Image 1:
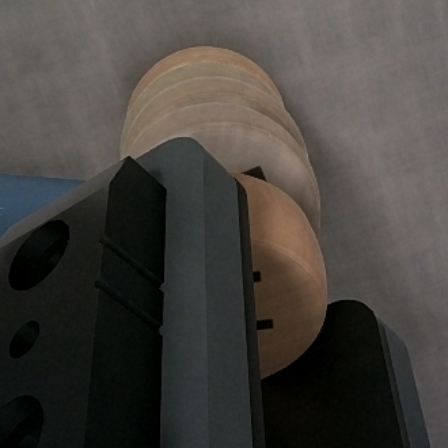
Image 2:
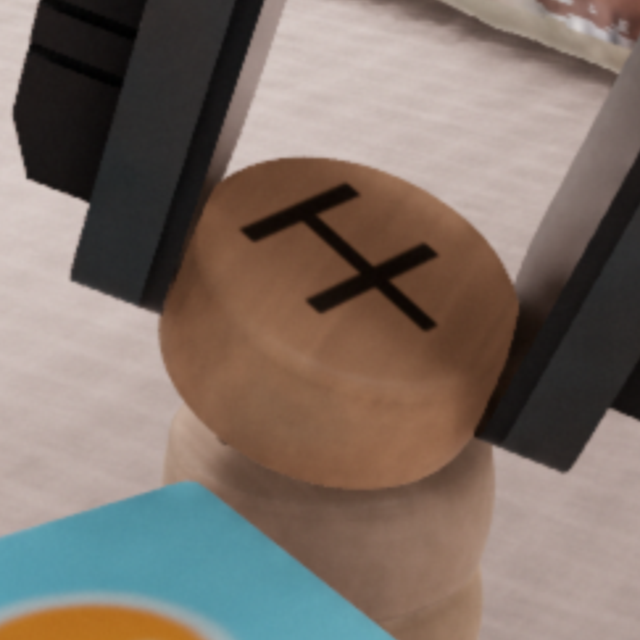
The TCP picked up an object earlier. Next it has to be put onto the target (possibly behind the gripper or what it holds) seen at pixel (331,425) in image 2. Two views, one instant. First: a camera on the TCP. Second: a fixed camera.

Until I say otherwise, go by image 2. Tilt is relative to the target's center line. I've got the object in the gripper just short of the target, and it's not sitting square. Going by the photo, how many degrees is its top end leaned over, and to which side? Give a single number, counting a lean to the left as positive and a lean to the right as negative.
-16°
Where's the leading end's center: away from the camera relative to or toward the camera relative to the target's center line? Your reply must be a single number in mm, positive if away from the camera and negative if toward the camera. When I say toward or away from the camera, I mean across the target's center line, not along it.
-2.0
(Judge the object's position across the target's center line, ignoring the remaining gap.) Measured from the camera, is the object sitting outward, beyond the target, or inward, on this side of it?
Inward
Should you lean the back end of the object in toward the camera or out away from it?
away
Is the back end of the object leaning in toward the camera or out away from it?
toward
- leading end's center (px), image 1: [202, 248]
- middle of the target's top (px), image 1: [219, 222]
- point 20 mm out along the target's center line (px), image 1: [235, 301]
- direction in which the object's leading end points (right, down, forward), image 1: [-0.07, -0.62, 0.78]
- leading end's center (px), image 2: [317, 369]
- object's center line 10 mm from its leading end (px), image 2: [359, 271]
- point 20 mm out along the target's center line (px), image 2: [342, 176]
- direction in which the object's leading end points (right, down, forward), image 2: [-0.33, 0.69, 0.65]
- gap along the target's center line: 5.7 mm
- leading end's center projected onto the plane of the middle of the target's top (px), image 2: [314, 437]
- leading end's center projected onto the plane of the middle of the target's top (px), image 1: [200, 228]
